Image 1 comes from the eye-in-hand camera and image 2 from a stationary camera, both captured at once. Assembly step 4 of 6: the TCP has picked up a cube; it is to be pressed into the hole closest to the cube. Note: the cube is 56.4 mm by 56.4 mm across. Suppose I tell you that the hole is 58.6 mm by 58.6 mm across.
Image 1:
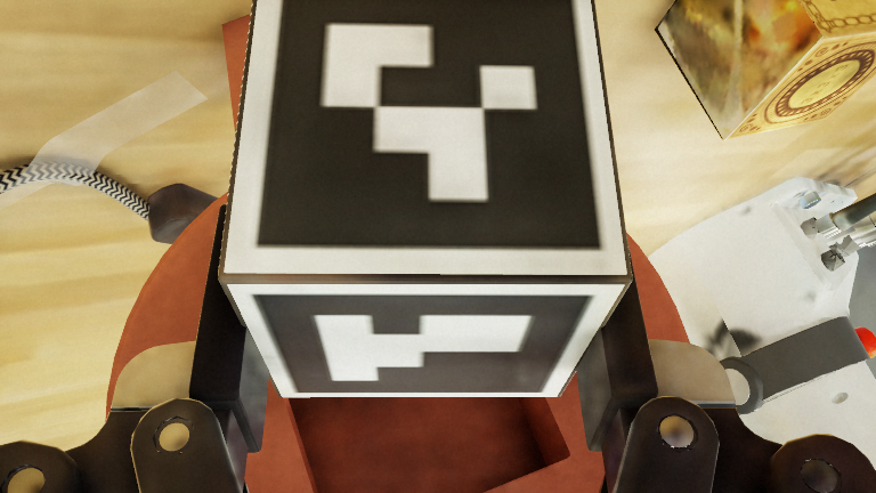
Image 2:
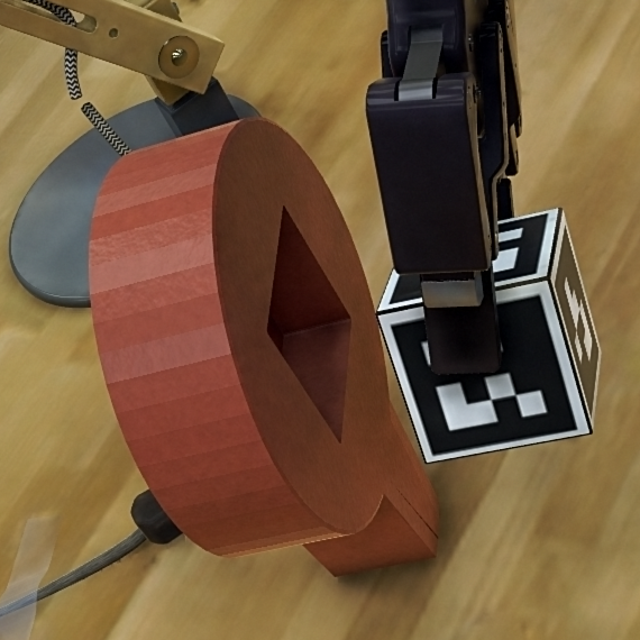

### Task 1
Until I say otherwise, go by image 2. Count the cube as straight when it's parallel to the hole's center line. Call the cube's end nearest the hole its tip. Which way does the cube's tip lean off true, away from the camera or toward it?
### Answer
Toward
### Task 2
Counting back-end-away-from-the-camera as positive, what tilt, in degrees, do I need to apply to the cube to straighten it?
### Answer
-2 degrees
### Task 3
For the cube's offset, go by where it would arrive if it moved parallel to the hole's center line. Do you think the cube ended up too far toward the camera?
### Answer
No
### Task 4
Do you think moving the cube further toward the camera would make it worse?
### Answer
No
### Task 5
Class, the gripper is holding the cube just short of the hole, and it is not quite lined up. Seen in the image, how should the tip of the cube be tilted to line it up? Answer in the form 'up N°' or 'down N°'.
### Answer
down 2°
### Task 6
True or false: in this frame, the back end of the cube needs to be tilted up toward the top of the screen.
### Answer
True
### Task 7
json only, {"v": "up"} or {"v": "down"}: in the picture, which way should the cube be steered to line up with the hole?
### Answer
{"v": "up"}
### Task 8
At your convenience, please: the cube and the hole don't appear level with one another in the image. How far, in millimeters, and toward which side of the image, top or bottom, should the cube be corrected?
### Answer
Toward the top, 16 mm
